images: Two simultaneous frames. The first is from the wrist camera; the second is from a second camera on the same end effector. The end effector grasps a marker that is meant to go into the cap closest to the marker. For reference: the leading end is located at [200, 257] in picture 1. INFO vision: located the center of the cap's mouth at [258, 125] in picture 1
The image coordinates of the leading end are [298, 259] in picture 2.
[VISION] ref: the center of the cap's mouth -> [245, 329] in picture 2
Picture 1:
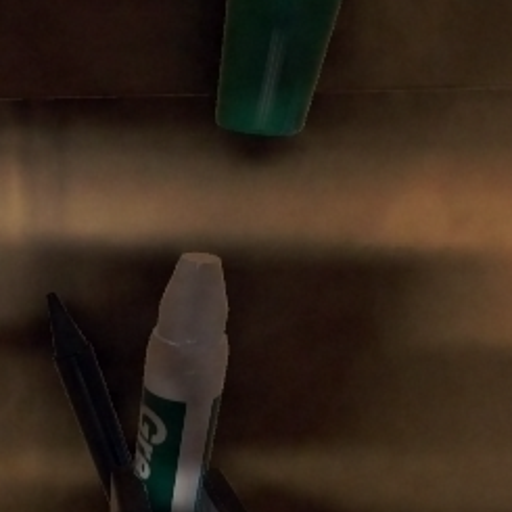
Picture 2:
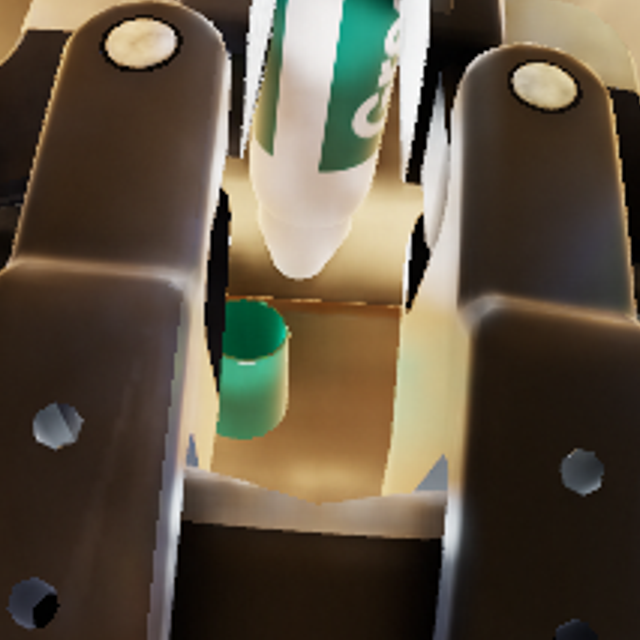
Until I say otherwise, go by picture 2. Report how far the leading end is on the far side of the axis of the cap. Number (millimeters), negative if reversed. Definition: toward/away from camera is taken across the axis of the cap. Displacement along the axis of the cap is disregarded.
-4.9
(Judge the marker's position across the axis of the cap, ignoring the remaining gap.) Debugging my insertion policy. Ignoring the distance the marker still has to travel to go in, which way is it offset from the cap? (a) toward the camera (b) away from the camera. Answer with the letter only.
a
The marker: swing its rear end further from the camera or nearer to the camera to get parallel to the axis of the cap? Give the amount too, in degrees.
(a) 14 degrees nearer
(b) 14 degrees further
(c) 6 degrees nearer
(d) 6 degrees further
d
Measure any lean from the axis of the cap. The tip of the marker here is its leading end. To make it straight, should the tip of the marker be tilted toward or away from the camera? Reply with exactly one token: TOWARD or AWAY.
TOWARD
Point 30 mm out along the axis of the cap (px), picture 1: [228, 278]
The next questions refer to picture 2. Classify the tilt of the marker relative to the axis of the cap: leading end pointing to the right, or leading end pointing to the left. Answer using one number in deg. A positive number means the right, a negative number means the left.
0
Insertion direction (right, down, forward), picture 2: [-0.08, 0.69, 0.72]
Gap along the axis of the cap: 23.8 mm
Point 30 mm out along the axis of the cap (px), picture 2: [255, 206]
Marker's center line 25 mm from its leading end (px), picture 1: [184, 369]
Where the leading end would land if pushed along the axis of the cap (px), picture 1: [222, 129]
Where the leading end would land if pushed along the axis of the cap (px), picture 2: [285, 353]
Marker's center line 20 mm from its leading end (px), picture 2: [310, 171]
